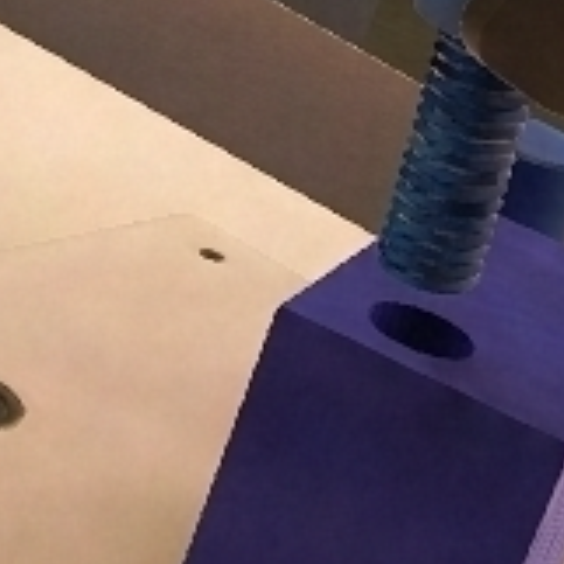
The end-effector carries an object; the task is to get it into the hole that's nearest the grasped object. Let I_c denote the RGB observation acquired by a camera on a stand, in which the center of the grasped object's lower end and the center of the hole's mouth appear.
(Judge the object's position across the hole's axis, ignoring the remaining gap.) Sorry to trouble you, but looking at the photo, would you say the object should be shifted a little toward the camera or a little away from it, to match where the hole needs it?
away
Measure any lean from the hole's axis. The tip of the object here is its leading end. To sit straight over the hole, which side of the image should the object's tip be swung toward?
Left
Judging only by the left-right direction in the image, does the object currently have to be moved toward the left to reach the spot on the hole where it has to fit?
No
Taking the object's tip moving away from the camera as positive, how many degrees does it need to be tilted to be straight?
-4°
